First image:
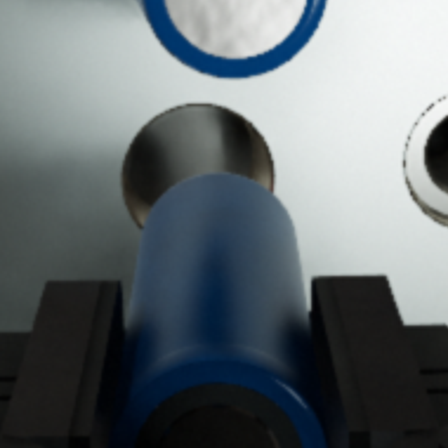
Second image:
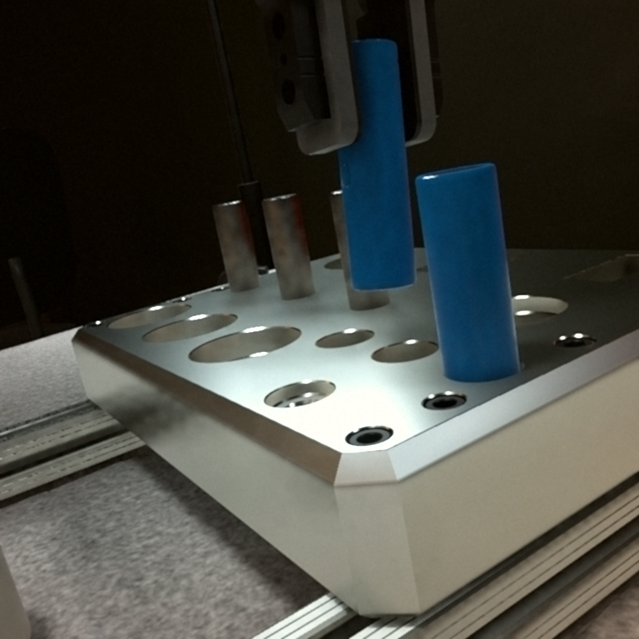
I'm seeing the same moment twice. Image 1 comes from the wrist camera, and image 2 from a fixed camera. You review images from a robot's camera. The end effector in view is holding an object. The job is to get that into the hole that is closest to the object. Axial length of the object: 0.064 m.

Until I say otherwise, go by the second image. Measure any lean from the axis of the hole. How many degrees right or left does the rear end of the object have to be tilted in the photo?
4° left.
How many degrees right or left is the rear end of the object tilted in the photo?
4° right.
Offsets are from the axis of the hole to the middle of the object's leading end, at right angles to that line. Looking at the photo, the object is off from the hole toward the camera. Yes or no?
No
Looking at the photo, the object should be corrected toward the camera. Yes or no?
Yes
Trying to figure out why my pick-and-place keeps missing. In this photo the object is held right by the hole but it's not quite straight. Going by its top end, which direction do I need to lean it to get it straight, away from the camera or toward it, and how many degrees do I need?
Toward the camera, 5°
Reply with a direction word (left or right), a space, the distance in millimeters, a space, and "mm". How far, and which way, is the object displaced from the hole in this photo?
left 3 mm
